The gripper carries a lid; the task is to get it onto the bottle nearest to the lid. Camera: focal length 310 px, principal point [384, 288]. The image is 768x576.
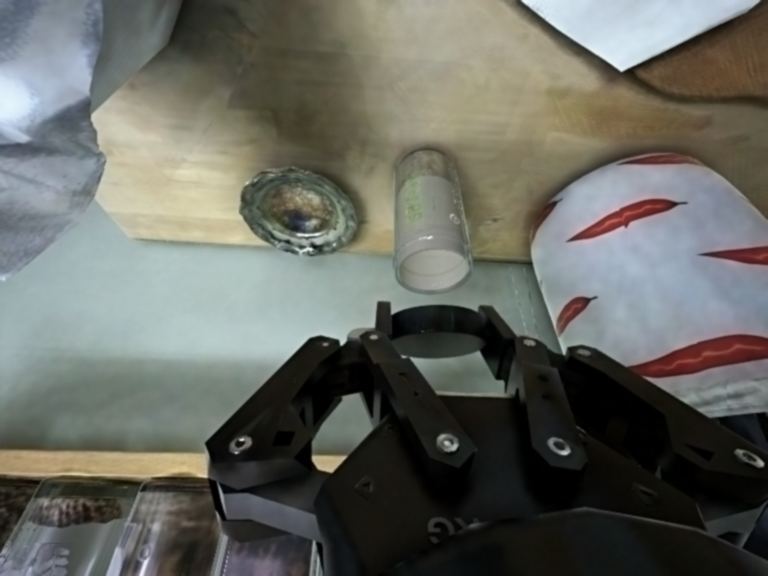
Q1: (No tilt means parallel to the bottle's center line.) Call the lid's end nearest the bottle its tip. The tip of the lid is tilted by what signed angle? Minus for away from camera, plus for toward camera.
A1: +8°

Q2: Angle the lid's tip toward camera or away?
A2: away

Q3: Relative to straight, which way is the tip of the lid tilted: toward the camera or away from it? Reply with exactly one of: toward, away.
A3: toward

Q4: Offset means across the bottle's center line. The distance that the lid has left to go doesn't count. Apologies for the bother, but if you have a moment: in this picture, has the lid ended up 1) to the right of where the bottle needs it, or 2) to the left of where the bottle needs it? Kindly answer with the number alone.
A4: 2

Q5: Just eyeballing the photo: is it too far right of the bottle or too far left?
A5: It's too far left.

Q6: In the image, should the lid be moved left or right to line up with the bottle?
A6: Right
